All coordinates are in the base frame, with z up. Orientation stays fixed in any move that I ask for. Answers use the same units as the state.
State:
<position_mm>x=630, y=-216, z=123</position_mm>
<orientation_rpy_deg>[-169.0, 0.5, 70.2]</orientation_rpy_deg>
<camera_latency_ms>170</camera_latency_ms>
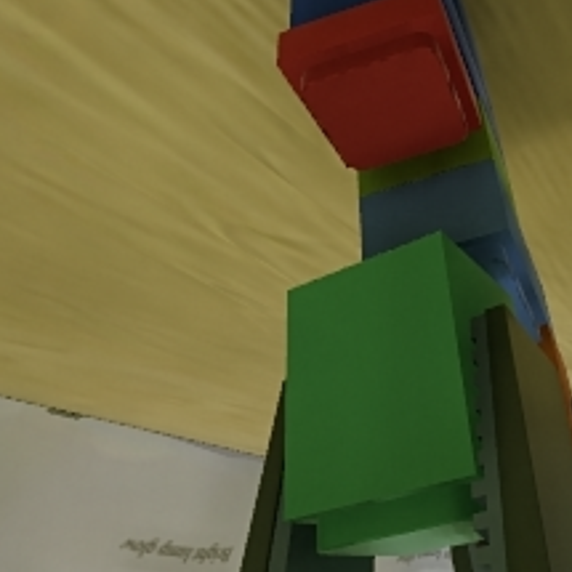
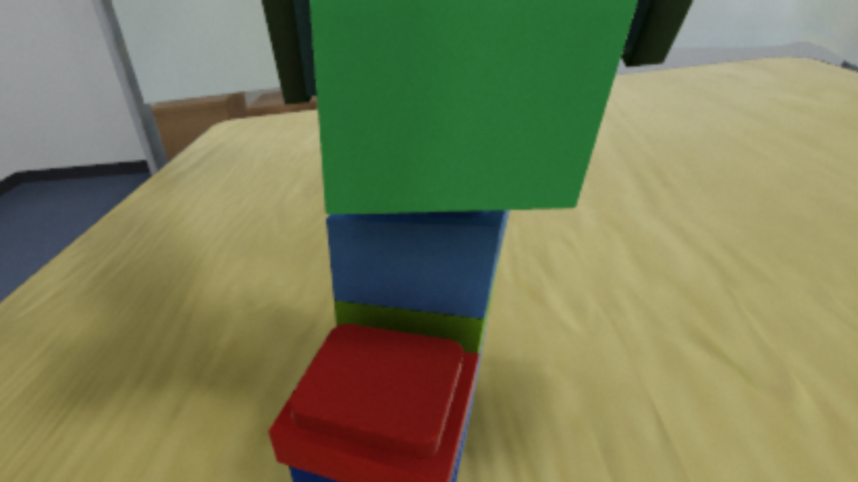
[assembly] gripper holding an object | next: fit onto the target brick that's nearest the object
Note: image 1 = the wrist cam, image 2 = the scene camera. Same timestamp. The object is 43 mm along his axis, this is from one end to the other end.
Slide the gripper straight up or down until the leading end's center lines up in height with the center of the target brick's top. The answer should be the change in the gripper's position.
x=0, y=0, z=-30
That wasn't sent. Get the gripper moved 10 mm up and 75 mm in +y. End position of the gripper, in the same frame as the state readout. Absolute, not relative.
x=630, y=-141, z=133
